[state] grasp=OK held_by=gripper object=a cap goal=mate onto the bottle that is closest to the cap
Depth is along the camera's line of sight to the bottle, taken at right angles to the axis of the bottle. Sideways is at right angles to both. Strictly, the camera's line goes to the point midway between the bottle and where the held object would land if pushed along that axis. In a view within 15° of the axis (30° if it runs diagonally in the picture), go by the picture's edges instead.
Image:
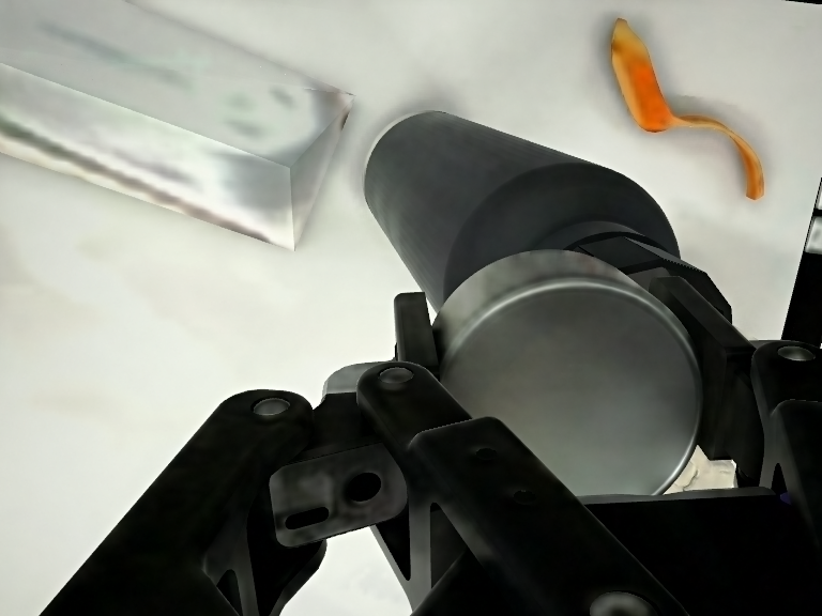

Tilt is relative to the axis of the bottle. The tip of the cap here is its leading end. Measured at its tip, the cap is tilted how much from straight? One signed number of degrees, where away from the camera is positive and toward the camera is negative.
+9°
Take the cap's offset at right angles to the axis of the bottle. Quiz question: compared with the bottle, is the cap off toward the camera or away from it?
Toward it
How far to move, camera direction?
24.4 mm away from the camera.
